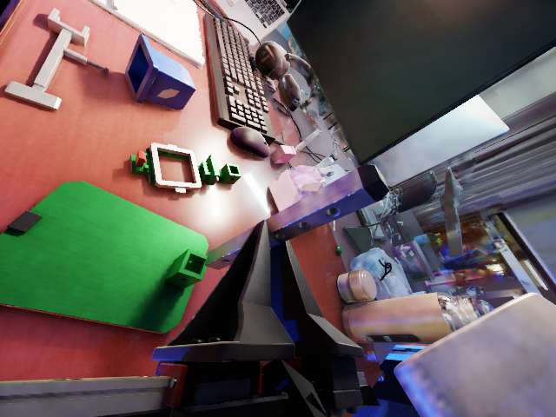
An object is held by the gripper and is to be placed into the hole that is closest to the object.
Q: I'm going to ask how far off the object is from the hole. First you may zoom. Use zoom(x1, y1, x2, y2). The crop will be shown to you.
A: zoom(160, 210, 260, 310)
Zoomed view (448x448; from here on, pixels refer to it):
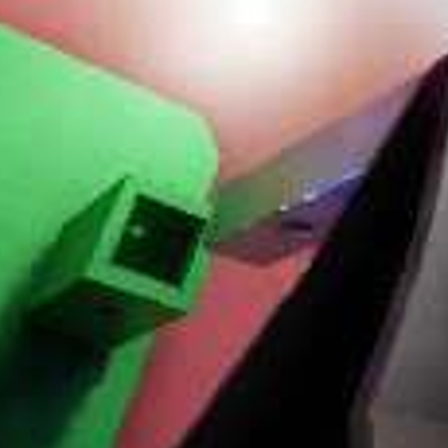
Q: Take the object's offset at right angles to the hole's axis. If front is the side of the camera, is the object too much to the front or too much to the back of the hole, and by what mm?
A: Too much to the back, 6.5 mm.
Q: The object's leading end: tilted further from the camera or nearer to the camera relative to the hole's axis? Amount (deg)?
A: 3.7° nearer
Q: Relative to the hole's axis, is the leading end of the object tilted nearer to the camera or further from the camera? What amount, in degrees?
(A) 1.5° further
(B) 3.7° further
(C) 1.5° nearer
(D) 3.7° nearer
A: D
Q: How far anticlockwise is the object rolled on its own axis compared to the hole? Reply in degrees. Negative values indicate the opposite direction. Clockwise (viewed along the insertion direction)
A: 3.9
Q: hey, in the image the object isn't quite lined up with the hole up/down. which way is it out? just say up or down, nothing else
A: down
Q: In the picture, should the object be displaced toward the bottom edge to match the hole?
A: No
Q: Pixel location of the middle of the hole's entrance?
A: [159, 242]
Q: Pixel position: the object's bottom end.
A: [234, 230]
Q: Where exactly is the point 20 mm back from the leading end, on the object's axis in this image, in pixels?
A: [287, 204]
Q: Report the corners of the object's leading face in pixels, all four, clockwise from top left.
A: [215, 191], [268, 211], [254, 269], [198, 250]
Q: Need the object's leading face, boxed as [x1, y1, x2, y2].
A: [198, 191, 268, 269]
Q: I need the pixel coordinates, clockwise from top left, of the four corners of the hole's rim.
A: [139, 195], [204, 221], [179, 289], [109, 264]
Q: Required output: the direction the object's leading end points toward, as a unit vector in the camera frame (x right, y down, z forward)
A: [-0.71, 0.41, 0.57]
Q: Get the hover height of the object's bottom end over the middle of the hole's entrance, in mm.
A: 18.3
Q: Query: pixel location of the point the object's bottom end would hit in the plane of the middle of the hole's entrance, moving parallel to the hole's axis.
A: [198, 250]
